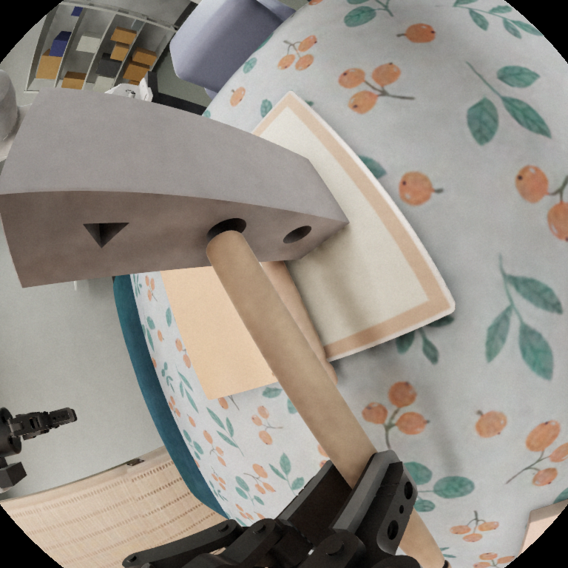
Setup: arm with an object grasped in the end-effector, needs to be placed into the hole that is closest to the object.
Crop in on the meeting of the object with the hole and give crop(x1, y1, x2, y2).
crop(150, 150, 380, 380)
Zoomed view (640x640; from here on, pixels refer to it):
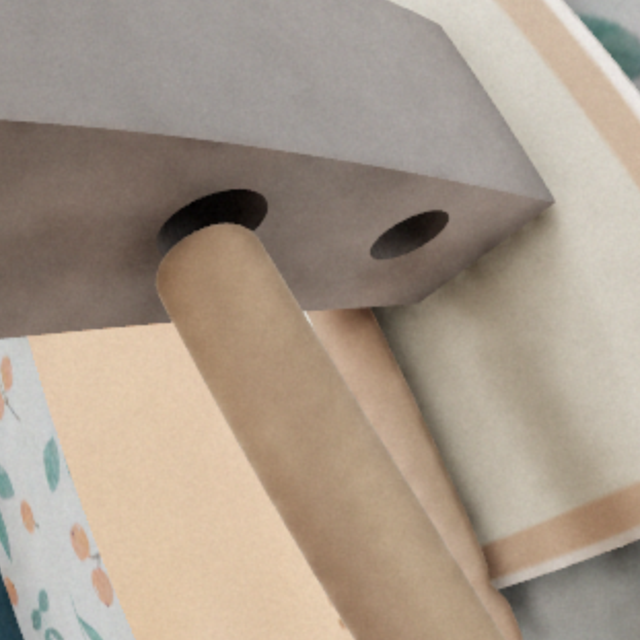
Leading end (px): [196, 245]
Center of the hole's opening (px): [212, 226]
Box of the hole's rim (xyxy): [156, 189, 268, 259]
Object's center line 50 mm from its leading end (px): [373, 549]
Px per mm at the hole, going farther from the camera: 3.2
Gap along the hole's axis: 1.7 mm
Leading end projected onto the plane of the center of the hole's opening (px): [192, 235]
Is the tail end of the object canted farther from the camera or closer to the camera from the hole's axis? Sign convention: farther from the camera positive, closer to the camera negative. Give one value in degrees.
-1
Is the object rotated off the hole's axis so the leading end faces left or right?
Left
